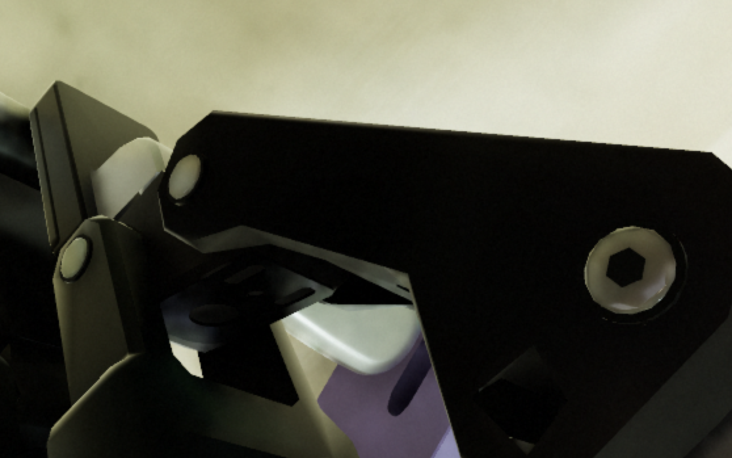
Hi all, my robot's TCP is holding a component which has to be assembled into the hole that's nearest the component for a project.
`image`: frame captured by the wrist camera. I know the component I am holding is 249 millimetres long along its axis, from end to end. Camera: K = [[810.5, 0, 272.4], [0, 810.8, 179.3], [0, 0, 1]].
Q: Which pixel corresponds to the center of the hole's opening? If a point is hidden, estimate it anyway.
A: (416, 369)

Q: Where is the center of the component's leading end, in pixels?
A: (412, 339)

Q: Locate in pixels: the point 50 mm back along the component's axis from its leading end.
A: (264, 266)

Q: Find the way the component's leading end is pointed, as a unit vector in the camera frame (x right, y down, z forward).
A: [0.70, 0.41, 0.58]

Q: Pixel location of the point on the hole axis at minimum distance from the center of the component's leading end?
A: (390, 356)

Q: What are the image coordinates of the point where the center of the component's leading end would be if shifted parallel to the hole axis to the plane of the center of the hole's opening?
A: (438, 353)

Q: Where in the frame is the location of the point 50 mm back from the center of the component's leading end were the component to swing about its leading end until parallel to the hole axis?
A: (261, 261)

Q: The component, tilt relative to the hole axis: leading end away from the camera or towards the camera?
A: away

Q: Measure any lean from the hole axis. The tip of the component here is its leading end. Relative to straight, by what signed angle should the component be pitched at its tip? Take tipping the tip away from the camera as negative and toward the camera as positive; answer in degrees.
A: +2°

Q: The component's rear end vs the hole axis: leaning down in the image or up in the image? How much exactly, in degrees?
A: down, 1°

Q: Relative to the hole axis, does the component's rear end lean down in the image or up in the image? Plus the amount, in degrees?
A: down, 1°

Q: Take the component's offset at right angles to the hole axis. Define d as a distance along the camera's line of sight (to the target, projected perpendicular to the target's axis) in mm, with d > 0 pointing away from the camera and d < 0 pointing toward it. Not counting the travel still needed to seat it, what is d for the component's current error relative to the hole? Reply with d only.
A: -4.1

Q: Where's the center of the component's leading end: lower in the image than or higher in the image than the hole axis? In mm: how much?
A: higher, 6.0 mm

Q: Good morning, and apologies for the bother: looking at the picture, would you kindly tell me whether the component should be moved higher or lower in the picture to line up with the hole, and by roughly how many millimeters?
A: Lower, by 6.0 mm
